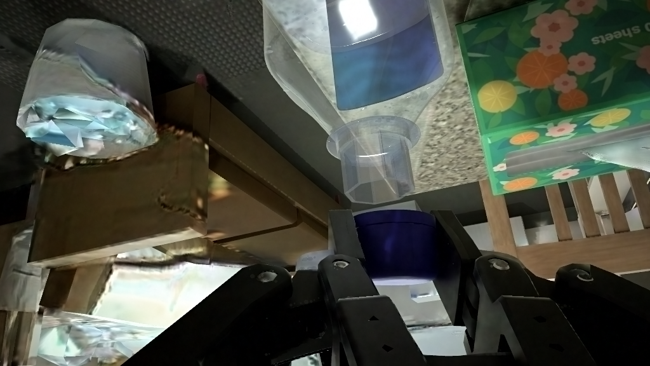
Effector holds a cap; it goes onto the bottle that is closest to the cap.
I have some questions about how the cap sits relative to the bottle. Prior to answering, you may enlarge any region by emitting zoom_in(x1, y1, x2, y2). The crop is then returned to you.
zoom_in(320, 160, 480, 320)
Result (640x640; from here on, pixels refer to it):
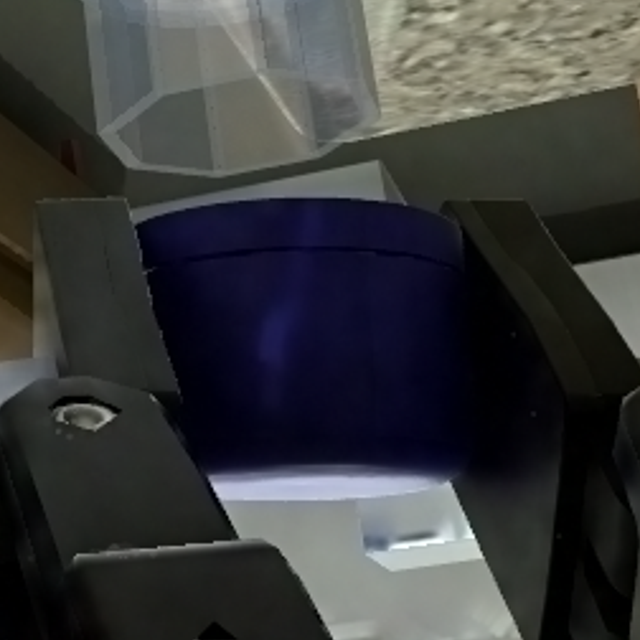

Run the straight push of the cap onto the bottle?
Not yet. Tilt the cap's back end 5.4 degrees right and 4.5 degrees closer to the camera, pivoting on its leading end. Move the cap 0.25 cm left and 0.74 cm closer to the camera. Then guide it straight on.
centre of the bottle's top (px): [240, 126]
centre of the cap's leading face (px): [286, 240]
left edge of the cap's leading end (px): [115, 246]
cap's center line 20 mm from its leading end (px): [296, 478]
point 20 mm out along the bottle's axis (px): [272, 359]
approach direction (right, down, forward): [-0.08, -0.92, 0.39]
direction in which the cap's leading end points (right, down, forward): [0.00, -0.95, 0.31]
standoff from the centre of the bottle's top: 0.79 cm
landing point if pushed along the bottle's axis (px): [274, 153]
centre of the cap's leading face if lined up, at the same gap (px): [252, 216]
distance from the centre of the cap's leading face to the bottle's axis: 0.78 cm
